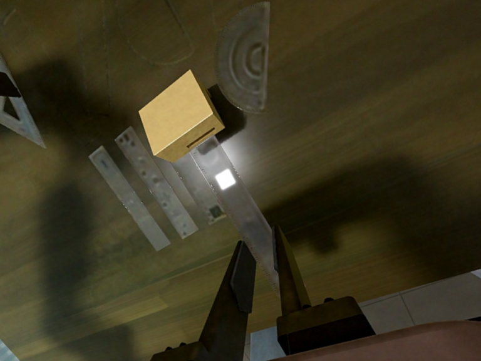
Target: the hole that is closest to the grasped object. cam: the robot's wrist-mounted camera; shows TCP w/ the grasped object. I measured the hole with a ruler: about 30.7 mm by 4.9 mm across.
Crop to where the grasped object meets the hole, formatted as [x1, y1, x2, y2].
[150, 100, 290, 240]
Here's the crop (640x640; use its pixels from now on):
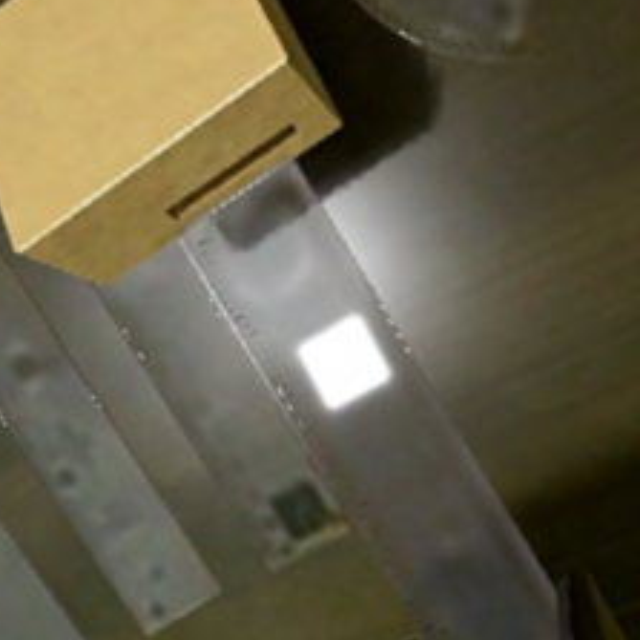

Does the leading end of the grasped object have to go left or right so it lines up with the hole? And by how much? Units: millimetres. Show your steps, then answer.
Leading end at (232,192), hole at (233,173)
Gap along the axis ≈ 3.4 mm
Pushed straight in, it lands at (226,178)
Its miss has a component of 8.3 px left
Scale that way ≈ 5.21 px/mm
Offset = 8.3 / 5.21 = 1.6 mm
So: Right, 1.6 mm

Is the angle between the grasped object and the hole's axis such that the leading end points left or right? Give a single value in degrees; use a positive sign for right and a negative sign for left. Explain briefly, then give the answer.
Leading end at (232,192)
50 mm back along its center line: (367,414)
If it were straight, that would be at (337,419)
The difference has a component of 30.4 px right
At about 5.47 px/mm, that's 30.4 / 5.47 = 5.6 mm
Its back end leans asin(5.6 / 50) = 6° that way, so its leading end points left
So: -6

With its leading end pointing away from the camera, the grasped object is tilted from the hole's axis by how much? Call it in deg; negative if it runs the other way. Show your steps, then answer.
If it were straight, the grasped object would be seen about 55° from end-on
It's seen about 74° from end-on
Its back end leans 74 - 55 = 19° away from the camera, so its leading end points towards the camera
So: -19

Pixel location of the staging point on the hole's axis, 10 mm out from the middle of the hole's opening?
(252,214)

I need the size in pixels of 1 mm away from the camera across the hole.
3.2

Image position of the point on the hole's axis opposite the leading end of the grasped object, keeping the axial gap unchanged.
(239,187)
